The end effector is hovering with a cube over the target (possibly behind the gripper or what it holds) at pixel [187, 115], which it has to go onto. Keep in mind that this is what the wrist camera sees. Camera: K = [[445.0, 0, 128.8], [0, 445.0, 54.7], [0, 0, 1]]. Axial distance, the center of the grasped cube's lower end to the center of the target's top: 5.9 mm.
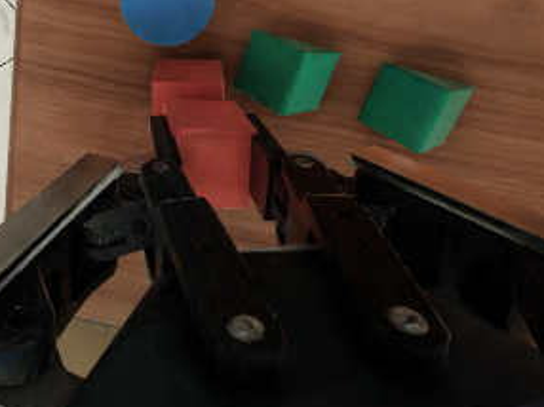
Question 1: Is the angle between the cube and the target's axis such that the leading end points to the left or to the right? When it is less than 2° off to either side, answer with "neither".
Left
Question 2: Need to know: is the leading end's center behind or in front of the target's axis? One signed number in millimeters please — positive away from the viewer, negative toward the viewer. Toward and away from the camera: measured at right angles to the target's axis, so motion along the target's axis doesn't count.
5
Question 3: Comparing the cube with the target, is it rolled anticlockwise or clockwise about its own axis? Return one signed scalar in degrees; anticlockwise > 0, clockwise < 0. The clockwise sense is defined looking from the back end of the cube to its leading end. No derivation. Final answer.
-4
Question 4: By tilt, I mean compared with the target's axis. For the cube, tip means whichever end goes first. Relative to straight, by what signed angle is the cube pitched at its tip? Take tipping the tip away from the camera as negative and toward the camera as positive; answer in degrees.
-5°
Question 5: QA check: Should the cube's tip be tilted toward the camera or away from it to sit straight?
The tip should be tilted 5° toward the camera.
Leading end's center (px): (196, 134)
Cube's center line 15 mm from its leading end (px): (203, 150)
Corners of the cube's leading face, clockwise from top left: (162, 97), (235, 100), (227, 169), (158, 166)
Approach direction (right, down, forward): [0.15, -0.30, 0.94]
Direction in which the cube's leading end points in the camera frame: [-0.03, -0.23, 0.97]
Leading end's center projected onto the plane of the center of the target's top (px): (196, 127)
